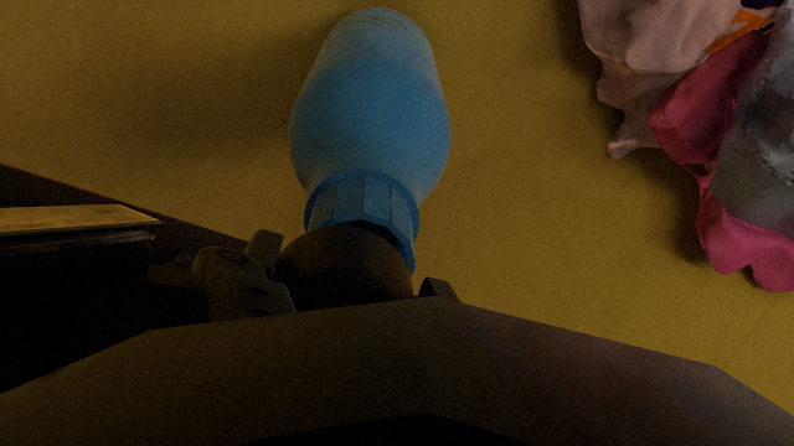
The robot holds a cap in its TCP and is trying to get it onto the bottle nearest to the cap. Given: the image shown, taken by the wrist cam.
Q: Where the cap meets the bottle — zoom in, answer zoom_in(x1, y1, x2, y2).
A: zoom_in(230, 140, 490, 400)
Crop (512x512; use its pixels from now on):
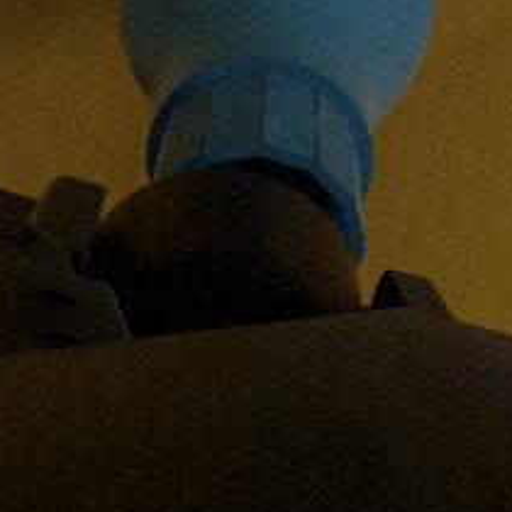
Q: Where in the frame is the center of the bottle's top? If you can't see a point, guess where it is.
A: [253, 243]
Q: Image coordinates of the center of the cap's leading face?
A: [218, 299]
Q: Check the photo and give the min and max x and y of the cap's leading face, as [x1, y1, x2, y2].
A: [75, 169, 359, 419]
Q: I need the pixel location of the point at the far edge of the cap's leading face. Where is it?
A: [208, 421]
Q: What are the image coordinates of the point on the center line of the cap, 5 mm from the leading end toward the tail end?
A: [216, 317]
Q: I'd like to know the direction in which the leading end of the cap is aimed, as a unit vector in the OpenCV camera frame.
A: [-0.03, -0.36, 0.93]
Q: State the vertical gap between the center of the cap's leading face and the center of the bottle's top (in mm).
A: 15
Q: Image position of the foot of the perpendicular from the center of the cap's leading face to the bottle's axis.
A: [249, 303]
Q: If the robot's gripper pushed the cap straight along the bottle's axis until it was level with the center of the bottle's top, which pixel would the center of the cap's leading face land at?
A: [224, 239]
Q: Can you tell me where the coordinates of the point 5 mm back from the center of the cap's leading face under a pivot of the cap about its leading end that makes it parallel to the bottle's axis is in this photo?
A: [216, 320]
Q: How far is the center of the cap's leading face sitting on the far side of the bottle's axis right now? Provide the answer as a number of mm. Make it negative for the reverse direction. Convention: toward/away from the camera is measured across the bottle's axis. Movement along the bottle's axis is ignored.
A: 0
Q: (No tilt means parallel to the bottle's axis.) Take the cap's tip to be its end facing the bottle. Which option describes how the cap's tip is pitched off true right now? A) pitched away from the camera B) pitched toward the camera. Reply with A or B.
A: A
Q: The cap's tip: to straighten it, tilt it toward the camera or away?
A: Toward, by 6°.
